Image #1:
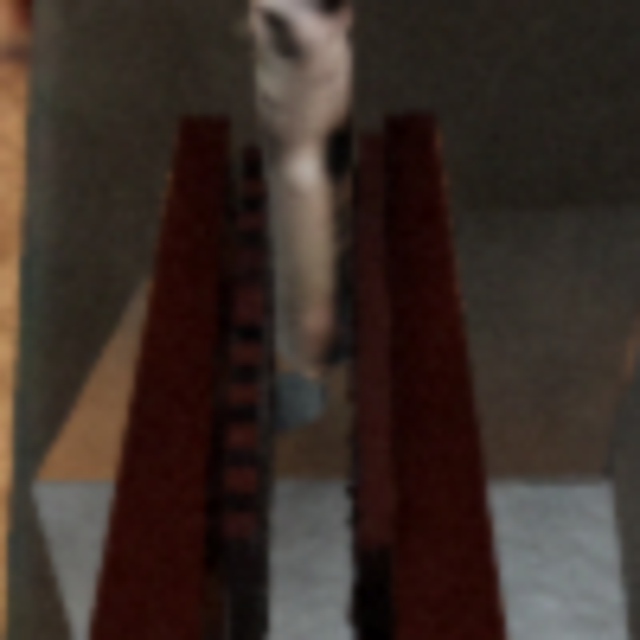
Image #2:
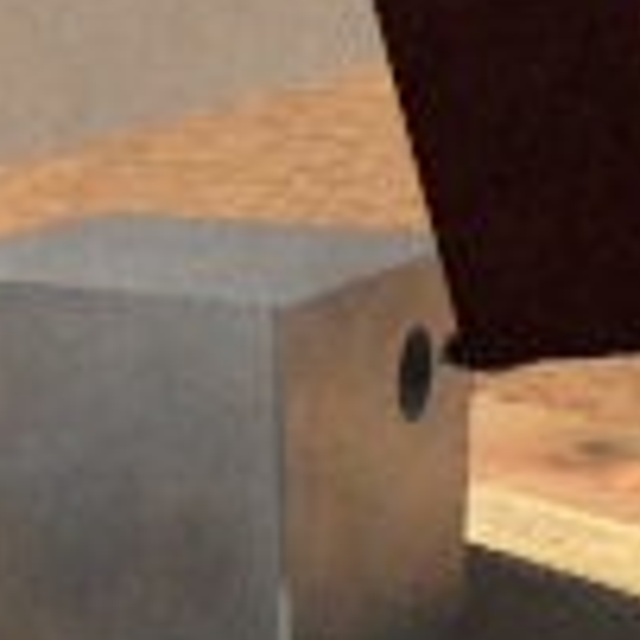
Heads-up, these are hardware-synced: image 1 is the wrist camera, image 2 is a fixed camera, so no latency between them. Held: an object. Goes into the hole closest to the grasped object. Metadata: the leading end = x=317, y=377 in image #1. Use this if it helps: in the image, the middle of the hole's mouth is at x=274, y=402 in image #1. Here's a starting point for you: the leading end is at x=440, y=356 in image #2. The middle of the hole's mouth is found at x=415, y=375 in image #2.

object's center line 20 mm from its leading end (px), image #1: x=311, y=238
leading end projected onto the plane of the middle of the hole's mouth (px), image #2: x=396, y=352
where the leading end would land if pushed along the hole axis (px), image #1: x=326, y=423
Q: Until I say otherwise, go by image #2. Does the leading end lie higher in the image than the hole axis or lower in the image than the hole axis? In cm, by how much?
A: 0.22 cm higher
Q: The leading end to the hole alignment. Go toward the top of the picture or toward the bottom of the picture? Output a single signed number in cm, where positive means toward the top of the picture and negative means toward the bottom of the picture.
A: -0.22
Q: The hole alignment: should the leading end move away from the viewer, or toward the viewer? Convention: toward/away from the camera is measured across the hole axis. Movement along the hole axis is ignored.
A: away
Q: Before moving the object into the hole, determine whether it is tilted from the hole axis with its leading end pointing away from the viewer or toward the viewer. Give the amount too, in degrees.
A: 18° away
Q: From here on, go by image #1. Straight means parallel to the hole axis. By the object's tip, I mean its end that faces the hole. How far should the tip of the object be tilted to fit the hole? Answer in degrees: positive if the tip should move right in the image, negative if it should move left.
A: +4°
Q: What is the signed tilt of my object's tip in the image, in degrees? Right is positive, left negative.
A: -4°
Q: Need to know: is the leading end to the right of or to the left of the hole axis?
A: right
